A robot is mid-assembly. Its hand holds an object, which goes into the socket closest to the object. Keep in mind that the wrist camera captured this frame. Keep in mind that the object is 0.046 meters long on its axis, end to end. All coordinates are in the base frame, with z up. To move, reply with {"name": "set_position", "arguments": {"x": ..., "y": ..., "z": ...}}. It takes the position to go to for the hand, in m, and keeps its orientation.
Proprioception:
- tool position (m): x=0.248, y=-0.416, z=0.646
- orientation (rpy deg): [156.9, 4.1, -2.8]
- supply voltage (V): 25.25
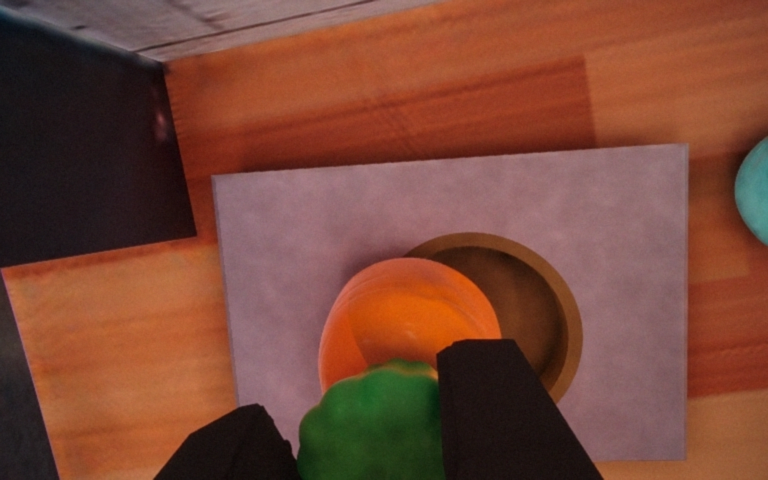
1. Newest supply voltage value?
25.25 V

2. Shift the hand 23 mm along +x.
{"name": "set_position", "arguments": {"x": 0.271, "y": -0.416, "z": 0.646}}
